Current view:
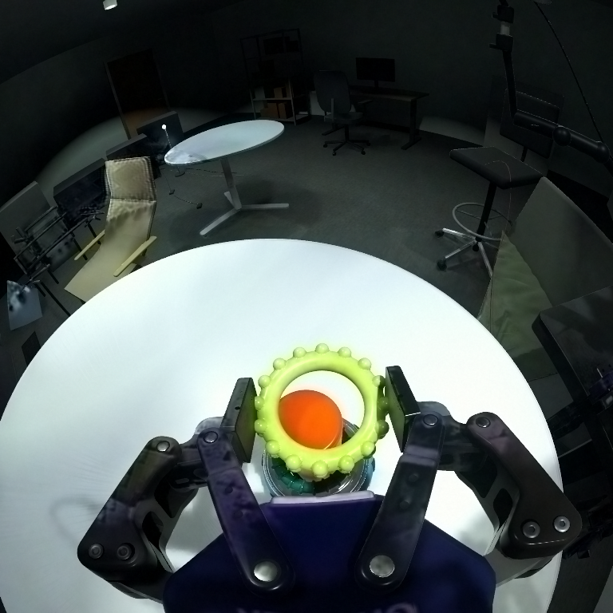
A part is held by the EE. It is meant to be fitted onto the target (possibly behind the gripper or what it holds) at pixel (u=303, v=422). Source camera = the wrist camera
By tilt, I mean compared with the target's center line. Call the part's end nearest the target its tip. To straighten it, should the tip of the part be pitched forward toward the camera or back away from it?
The tip should be pitched forward toward the camera.
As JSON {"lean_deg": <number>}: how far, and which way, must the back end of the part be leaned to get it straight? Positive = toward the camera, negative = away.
{"lean_deg": -4}
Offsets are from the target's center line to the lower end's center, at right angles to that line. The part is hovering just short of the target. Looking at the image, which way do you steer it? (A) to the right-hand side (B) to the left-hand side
B
